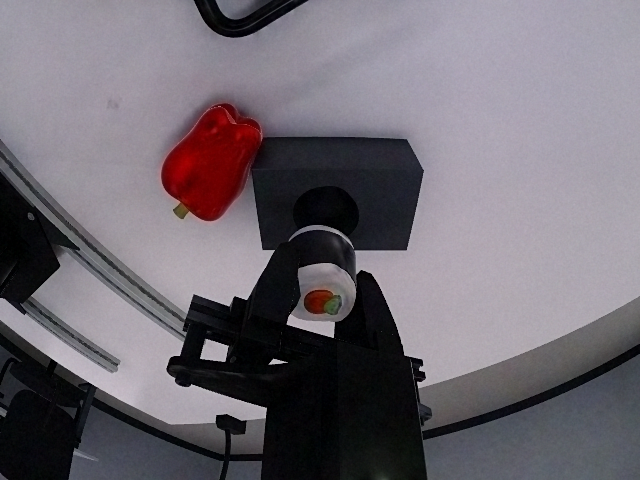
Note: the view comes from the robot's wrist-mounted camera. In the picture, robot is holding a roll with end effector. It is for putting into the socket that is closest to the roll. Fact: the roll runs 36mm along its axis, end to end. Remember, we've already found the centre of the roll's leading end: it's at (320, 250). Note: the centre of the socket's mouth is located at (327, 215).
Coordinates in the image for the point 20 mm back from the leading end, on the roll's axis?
(320, 280)

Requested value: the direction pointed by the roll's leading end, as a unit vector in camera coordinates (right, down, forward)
[0.01, -0.65, 0.76]

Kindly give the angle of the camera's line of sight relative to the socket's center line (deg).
36.7°

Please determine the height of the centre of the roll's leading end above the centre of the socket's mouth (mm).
26.8 mm

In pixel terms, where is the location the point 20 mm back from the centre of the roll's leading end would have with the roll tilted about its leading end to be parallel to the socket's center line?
(320, 280)

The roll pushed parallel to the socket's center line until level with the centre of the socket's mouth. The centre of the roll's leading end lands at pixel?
(320, 217)

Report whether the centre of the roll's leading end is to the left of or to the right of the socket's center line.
Left

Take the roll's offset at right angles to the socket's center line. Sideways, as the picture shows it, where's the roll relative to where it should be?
Too far left

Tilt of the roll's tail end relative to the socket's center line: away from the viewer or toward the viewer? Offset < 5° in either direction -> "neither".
neither

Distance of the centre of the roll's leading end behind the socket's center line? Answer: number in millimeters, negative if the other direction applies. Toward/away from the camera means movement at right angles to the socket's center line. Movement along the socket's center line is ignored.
1.4
